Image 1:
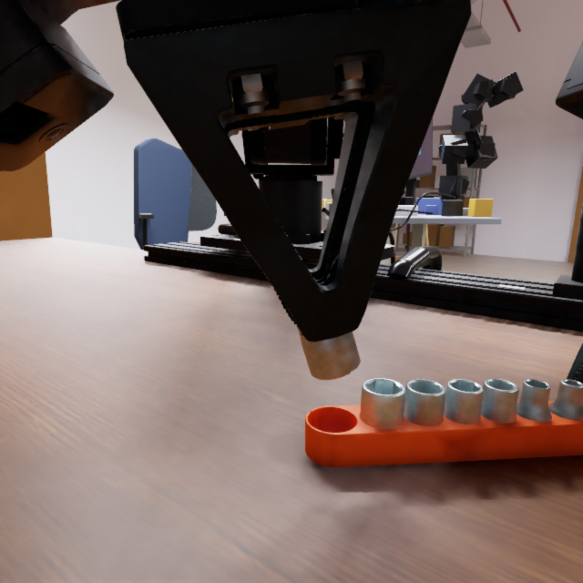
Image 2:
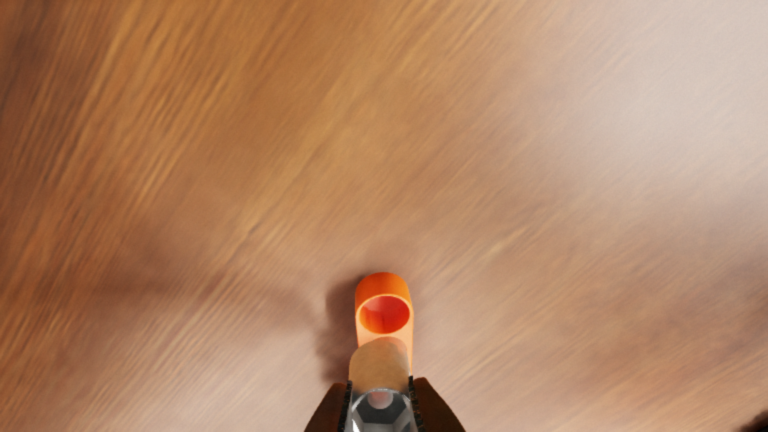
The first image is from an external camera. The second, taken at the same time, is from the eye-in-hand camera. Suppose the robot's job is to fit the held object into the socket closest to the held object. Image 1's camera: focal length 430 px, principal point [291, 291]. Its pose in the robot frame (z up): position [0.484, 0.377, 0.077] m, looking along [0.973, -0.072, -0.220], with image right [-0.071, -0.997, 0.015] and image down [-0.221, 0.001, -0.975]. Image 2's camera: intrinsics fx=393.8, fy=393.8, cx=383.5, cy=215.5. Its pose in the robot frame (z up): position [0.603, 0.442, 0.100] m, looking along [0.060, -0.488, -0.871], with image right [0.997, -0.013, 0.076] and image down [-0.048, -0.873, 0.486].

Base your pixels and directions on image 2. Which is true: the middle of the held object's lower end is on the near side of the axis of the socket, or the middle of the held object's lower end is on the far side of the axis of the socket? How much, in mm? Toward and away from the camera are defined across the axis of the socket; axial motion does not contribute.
0 mm
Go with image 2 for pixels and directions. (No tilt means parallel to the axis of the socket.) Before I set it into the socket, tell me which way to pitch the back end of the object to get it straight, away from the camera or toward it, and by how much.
Away from the camera by 18°
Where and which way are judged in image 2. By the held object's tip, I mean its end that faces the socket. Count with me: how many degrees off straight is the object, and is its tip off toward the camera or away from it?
18 degrees, away from the camera.
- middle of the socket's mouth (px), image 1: [332, 419]
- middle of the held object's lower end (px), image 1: [335, 367]
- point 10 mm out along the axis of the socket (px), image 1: [333, 390]
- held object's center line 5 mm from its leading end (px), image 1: [331, 353]
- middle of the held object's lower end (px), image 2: [378, 365]
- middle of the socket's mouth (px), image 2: [384, 315]
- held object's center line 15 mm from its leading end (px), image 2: [381, 401]
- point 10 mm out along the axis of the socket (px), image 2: [387, 339]
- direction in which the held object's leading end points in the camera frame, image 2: [-0.06, -0.20, 0.98]
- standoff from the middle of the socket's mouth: 19 mm
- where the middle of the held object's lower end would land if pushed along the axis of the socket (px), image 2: [374, 315]
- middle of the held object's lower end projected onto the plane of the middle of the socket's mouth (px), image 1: [333, 424]
